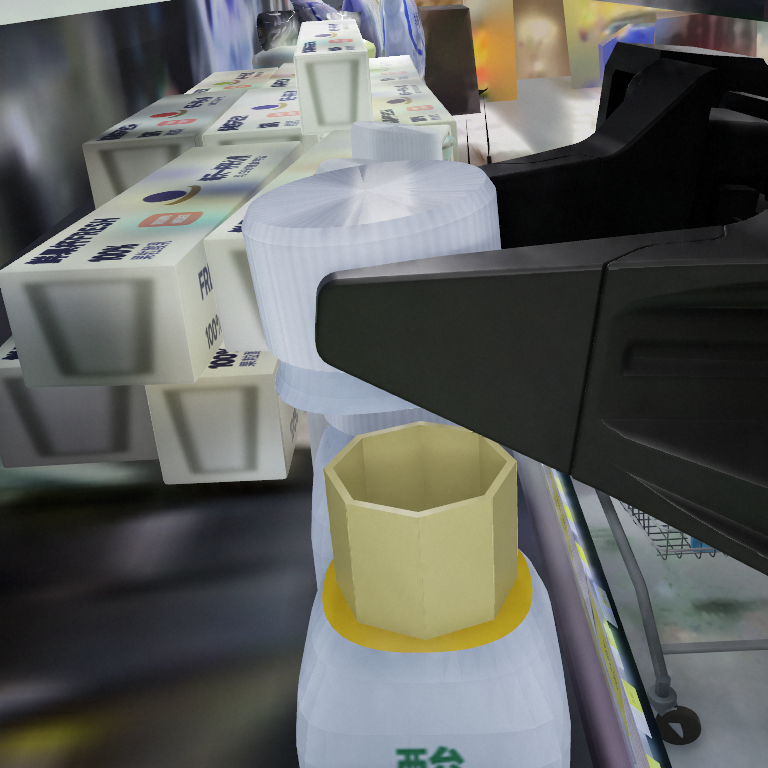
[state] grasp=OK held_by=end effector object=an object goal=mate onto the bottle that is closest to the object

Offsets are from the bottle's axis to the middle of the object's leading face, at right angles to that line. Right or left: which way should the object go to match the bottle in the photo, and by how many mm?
Right, 3.4 mm

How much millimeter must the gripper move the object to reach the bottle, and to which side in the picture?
3.4 mm to the right

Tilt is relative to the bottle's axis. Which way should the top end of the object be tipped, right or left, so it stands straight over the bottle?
It should be tipped right.

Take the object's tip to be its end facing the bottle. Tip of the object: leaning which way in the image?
Right

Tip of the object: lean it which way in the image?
Left

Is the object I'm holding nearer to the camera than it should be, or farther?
It's farther than it should be.

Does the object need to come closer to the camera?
Yes.

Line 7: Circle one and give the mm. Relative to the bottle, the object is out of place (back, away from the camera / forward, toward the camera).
Back, away from the camera, 1.0 mm
